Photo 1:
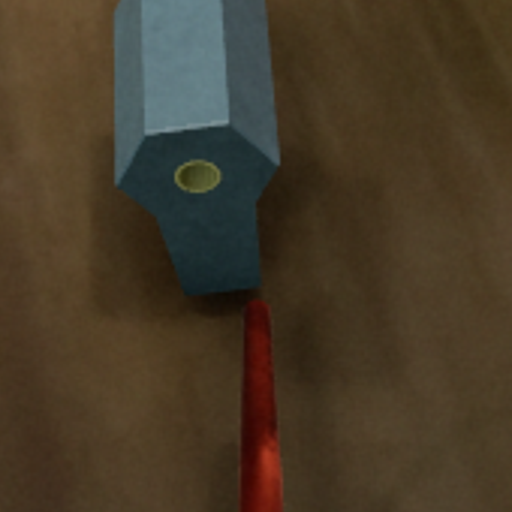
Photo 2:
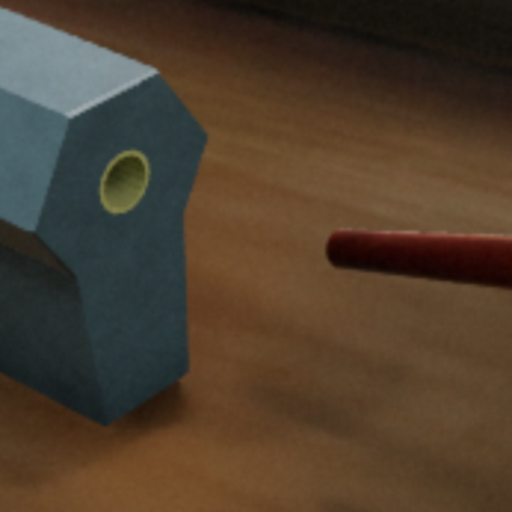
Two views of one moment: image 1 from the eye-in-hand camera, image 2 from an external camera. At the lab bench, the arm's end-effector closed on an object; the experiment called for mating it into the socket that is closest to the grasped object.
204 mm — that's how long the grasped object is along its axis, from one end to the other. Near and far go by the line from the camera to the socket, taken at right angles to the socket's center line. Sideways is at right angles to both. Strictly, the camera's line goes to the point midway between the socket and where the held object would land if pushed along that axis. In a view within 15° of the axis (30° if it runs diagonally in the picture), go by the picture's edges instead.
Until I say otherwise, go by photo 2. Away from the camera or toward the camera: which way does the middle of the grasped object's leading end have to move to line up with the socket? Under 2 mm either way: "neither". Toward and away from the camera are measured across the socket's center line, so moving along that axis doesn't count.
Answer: Toward
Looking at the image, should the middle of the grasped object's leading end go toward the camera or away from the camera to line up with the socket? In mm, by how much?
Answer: Toward, 6.6 mm
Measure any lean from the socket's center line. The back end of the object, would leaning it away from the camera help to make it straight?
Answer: Yes
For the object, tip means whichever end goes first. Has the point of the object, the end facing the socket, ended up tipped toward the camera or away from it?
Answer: Away from it
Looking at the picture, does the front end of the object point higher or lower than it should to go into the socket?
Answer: lower
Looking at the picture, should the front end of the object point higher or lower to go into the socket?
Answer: higher
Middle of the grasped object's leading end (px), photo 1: (257, 307)
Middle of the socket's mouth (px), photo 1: (197, 176)
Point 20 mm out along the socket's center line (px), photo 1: (203, 298)
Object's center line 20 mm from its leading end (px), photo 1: (257, 408)
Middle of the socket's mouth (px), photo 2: (124, 182)
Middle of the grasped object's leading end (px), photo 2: (333, 248)
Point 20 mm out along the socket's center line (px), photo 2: (281, 250)
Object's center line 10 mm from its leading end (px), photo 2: (410, 255)
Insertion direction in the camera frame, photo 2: [-0.82, -0.25, 0.51]
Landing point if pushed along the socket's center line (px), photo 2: (177, 180)
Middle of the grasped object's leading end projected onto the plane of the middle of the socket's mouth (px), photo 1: (247, 185)
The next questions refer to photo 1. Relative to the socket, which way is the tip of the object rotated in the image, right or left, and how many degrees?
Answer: Right, 2.7 degrees
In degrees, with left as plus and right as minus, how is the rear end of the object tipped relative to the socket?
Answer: +2.7°
